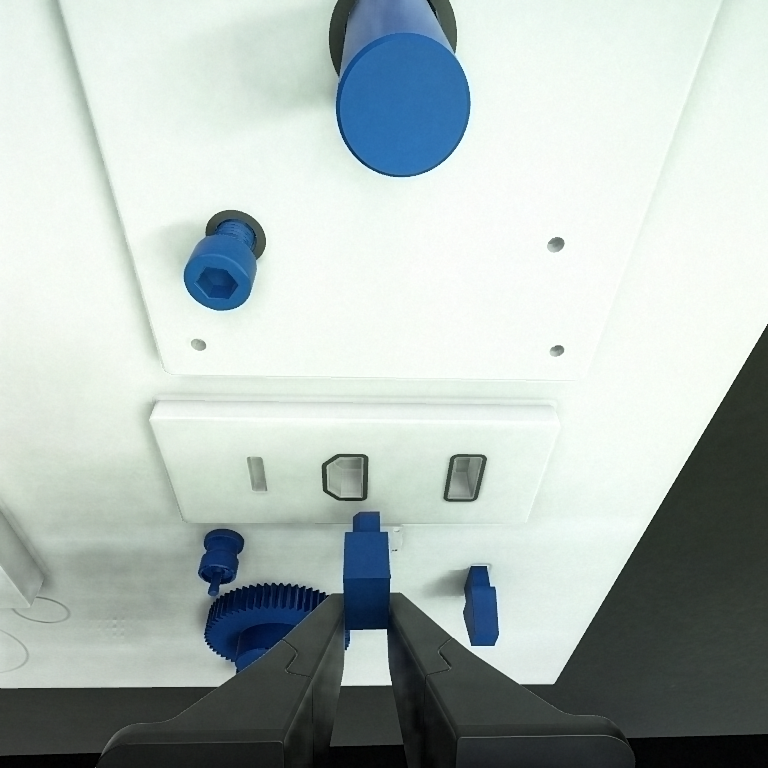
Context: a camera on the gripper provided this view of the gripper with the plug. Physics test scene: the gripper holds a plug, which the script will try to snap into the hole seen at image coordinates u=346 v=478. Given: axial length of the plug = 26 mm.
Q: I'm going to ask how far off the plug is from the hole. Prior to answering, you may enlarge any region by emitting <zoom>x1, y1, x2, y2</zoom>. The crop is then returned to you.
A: <zoom>260, 420, 550, 710</zoom>
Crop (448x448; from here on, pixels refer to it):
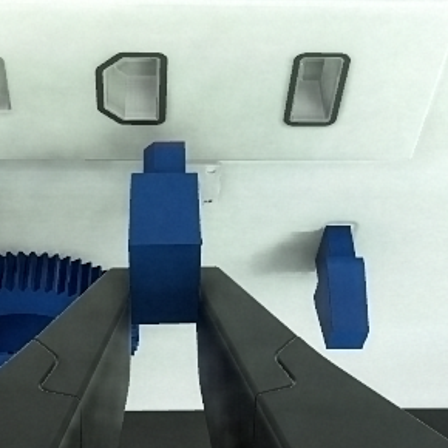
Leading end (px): [164, 172]
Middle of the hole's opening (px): [132, 91]
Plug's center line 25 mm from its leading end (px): [164, 279]
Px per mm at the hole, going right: 5.0
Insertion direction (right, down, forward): [-0.02, -0.66, 0.75]
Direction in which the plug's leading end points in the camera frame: [-0.03, -0.52, 0.85]
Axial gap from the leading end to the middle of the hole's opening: 12.7 mm
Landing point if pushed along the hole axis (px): [164, 120]
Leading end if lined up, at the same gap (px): [130, 143]
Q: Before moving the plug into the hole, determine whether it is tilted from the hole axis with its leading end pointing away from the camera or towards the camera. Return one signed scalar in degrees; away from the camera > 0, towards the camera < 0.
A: 9.9
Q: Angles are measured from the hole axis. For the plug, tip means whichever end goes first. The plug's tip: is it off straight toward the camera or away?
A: Away, by 9.9°.
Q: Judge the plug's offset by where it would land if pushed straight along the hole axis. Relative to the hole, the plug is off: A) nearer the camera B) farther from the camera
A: B
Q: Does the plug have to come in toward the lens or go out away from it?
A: in
